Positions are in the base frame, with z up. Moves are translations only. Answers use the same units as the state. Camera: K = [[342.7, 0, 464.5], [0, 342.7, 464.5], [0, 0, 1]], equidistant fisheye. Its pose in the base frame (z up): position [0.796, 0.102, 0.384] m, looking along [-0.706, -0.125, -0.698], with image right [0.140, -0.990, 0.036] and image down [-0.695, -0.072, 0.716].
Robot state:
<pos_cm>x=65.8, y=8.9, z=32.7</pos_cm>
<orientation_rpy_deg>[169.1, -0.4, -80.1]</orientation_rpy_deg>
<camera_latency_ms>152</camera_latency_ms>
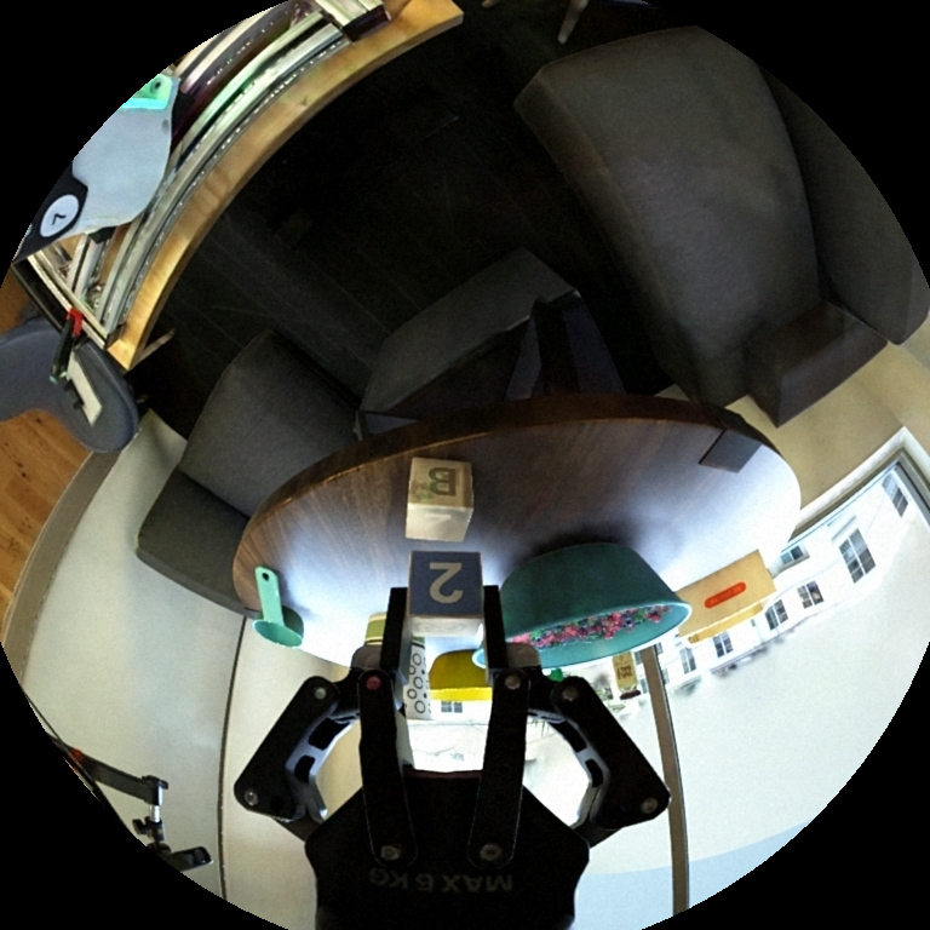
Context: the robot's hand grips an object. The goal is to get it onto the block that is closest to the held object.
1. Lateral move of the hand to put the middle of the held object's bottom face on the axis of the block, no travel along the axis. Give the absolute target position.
x=66.1, y=9.3, z=32.7
